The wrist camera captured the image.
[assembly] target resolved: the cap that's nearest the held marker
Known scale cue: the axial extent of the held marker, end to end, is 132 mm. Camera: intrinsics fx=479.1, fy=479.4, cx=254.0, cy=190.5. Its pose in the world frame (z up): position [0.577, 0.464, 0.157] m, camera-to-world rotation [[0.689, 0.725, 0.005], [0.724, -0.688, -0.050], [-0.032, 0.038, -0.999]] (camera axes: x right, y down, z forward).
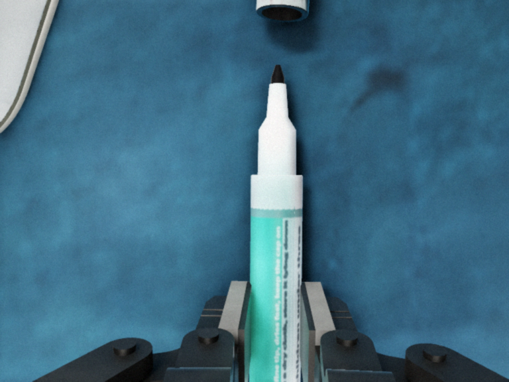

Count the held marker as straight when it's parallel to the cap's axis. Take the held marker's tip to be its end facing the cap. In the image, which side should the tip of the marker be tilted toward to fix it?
Right

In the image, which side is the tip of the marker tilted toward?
Left

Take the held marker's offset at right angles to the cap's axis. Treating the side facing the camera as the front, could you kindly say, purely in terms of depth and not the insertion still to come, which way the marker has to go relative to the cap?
Toward the front

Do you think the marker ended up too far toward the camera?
No

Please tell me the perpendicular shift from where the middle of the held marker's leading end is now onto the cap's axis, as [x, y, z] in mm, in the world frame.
[0.1, 0.1, 2.0]

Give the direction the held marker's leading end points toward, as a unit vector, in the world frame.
[-0.72, 0.70, 0.00]

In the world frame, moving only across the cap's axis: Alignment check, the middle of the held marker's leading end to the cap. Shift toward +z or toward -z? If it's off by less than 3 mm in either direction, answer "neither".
neither

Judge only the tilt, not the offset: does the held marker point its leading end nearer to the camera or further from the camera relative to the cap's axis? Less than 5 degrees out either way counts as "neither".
neither
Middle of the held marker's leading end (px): [277, 65]
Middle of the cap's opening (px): [281, 13]
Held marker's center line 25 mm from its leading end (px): [277, 146]
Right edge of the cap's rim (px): [302, 15]
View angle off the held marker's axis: 77.3 degrees
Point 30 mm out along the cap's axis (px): [274, 112]
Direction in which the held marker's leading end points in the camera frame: [0.01, -1.00, -0.03]
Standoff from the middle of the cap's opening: 15.0 mm
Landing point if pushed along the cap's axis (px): [281, 16]
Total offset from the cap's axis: 2.0 mm
